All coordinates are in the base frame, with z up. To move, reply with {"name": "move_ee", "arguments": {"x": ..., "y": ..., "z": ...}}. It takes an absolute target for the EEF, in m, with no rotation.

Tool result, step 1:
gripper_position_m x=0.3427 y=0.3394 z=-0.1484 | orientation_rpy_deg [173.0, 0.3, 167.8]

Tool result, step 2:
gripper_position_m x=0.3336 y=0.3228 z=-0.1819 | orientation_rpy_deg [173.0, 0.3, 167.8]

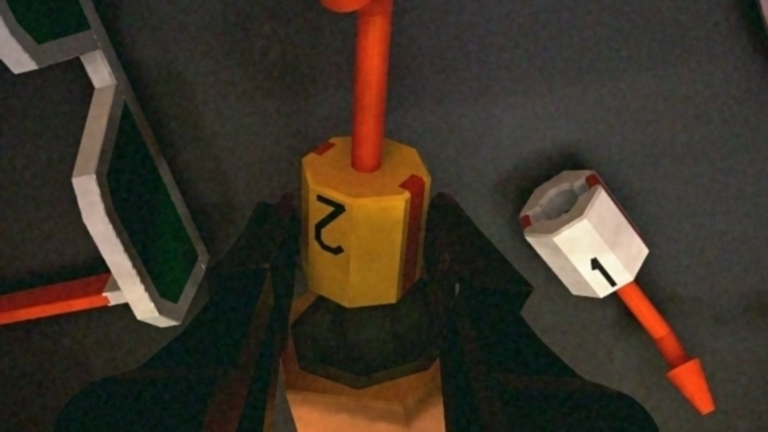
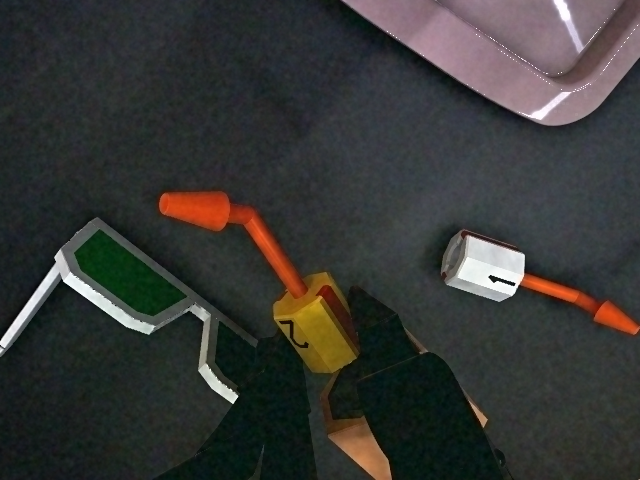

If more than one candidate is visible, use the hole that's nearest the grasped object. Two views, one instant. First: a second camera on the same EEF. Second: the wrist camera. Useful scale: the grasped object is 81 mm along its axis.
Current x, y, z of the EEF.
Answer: x=0.3336 y=0.3228 z=-0.1819
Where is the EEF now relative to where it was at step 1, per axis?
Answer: x=-0.0091 y=-0.0166 z=-0.0335
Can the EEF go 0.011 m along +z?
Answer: {"name": "move_ee", "arguments": {"x": 0.3336, "y": 0.3228, "z": -0.1709}}
